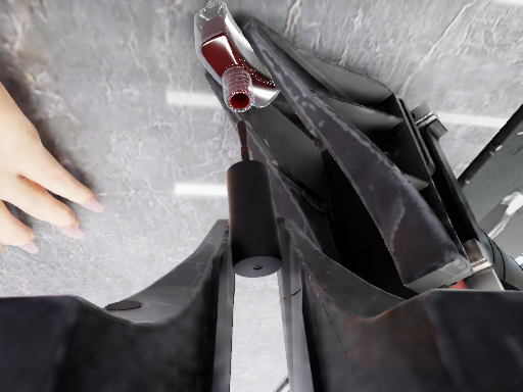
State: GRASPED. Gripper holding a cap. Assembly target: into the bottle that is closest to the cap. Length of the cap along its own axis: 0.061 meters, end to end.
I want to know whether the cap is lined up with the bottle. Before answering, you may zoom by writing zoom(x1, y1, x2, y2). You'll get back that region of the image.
zoom(180, 90, 290, 200)
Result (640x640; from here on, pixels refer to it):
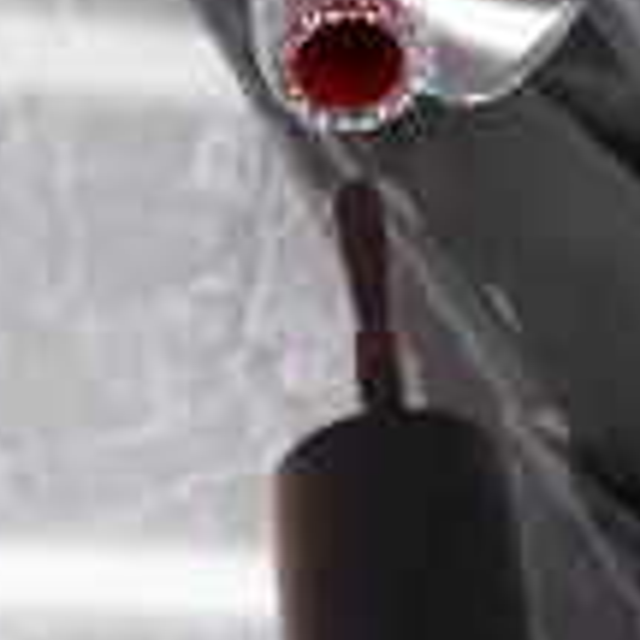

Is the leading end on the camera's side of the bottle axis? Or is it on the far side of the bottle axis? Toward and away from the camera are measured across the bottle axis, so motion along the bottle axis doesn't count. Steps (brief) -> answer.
Leading end at (356, 190), bottle at (348, 66)
Gap along the axis ≈ 6.7 mm
Pushed straight in, it lands at (349, 123)
Its miss has a component of 56.6 px away from the camera
Scale that way ≈ 11.82 px/mm
Offset = 56.6 / 11.82 = 4.8 mm
Answer: Far side

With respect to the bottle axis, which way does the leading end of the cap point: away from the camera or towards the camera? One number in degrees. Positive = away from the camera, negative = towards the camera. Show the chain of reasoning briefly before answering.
If it were straight, the cap would be seen about 42° from end-on
It's seen about 45° from end-on
Its tail end leans 45 - 42 = 3° away from the camera, so its leading end points towards the camera
Answer: -3
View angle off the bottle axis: 39°
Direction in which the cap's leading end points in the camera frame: [-0.11, -0.81, 0.57]
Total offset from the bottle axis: 4.8 mm
